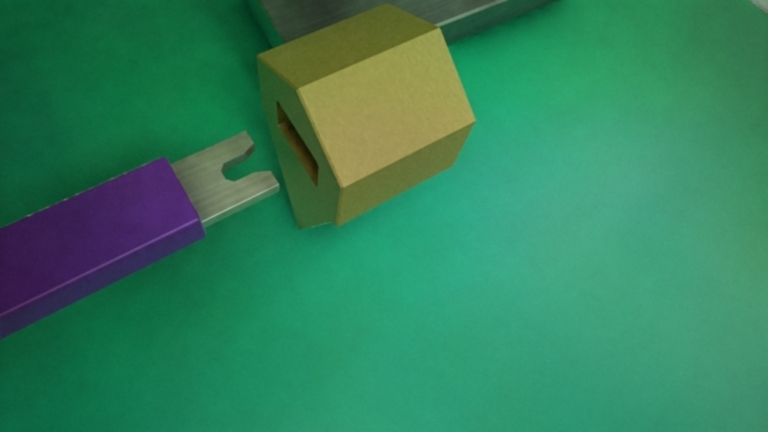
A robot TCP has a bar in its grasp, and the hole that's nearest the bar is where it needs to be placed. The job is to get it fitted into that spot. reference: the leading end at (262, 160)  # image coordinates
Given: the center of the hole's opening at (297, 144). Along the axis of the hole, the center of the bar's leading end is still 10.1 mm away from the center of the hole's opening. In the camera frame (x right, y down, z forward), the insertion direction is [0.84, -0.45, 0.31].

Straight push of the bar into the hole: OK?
Yes. It's lined up and straight, so push it straight in.

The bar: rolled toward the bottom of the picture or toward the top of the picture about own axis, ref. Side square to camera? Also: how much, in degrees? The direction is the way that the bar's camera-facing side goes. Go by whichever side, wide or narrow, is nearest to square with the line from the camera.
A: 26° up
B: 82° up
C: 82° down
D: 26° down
A

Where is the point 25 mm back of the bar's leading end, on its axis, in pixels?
(171, 203)

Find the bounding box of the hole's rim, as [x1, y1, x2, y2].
[276, 98, 318, 188]

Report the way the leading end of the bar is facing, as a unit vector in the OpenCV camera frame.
[0.83, -0.45, 0.32]

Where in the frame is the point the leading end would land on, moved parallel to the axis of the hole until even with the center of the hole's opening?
(297, 144)
